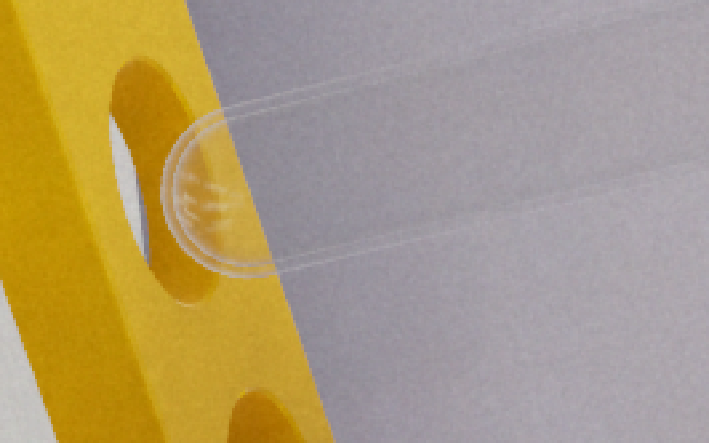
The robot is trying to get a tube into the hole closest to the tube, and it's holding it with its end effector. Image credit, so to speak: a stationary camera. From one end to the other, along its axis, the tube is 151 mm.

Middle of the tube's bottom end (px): [169, 210]
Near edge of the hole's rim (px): [121, 192]
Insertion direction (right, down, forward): [-0.91, 0.24, 0.35]
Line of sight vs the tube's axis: 68°
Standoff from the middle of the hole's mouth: 2.9 mm
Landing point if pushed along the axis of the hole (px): [139, 218]
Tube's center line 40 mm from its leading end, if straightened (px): [602, 100]

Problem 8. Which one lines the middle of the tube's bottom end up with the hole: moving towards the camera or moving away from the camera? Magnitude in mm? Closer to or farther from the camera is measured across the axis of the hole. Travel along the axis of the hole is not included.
Away, 8.6 mm

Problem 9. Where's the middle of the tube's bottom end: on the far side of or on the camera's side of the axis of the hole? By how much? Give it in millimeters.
Camera's side, 8.6 mm

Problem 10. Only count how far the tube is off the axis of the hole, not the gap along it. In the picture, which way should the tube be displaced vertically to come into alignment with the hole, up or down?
Up

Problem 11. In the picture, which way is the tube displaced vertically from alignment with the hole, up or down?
Down
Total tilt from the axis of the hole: 1°
